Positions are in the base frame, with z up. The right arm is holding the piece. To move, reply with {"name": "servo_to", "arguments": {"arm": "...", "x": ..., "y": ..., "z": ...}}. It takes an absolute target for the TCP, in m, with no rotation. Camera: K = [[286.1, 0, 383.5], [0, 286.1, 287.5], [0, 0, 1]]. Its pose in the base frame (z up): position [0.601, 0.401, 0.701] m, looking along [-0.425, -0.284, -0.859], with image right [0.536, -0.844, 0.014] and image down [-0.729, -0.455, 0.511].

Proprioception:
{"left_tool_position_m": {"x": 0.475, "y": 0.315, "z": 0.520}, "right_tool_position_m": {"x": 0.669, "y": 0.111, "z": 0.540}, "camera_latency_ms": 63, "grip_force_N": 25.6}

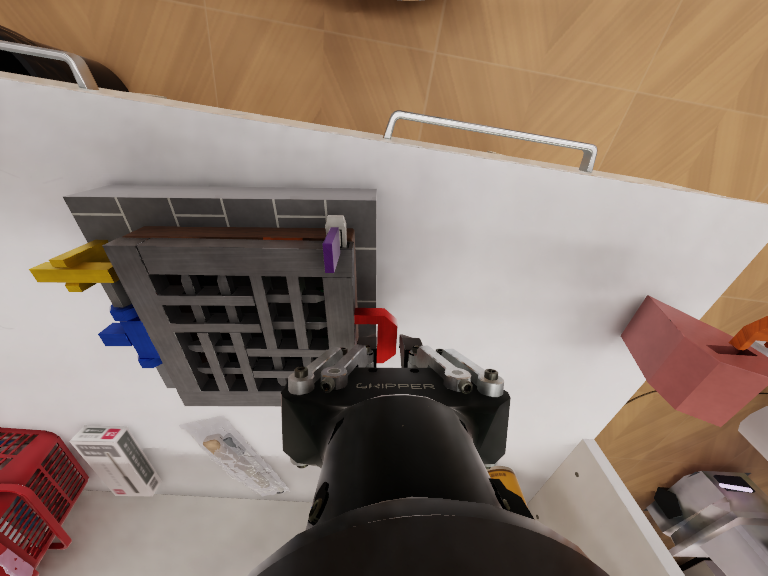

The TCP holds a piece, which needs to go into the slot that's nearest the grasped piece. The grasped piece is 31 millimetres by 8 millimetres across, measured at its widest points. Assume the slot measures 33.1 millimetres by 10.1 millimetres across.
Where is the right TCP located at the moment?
{"x": 0.669, "y": 0.111, "z": 0.540}
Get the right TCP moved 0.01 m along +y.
{"name": "servo_to", "arguments": {"arm": "right", "x": 0.669, "y": 0.121, "z": 0.540}}
